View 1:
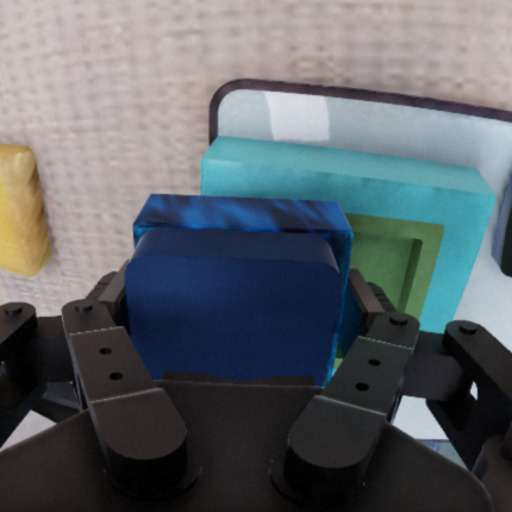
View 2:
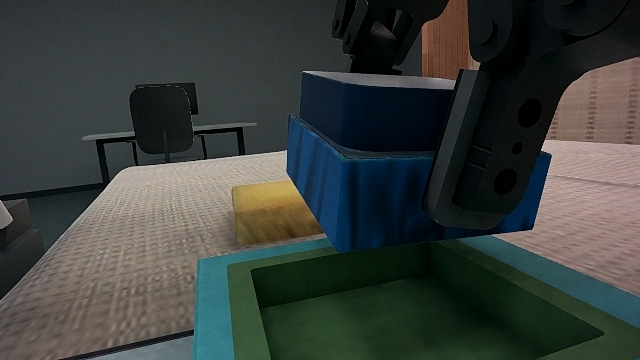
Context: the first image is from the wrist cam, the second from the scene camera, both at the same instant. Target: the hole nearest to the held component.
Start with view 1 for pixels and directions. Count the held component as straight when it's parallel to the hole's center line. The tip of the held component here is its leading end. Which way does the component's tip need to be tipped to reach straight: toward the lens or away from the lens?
Toward the lens, by 5.5°.
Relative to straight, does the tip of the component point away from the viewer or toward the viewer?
away
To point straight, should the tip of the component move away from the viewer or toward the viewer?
toward
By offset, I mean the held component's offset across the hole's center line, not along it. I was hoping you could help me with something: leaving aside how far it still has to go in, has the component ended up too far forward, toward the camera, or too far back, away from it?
forward
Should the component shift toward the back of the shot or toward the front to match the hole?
Toward the back
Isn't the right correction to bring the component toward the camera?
No
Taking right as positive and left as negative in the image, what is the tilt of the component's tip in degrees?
-9.4°
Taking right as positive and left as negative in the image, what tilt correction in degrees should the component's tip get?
9.4°
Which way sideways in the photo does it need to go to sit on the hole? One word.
right
